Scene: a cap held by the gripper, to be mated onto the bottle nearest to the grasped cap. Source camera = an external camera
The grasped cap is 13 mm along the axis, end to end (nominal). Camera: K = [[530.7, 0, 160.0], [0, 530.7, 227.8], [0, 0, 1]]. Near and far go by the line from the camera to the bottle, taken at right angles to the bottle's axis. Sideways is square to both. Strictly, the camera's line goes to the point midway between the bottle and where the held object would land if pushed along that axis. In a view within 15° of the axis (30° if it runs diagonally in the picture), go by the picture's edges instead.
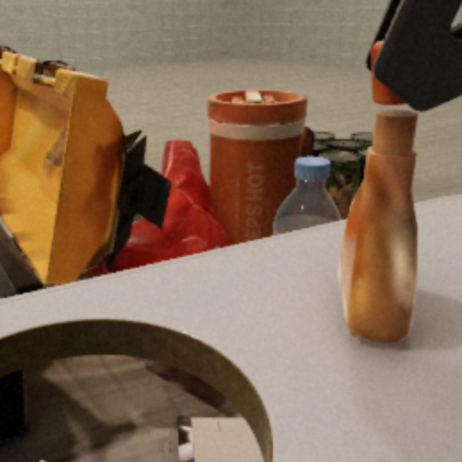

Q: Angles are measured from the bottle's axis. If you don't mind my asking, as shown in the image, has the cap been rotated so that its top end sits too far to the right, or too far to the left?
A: Its top end sits 8° too far to the left.
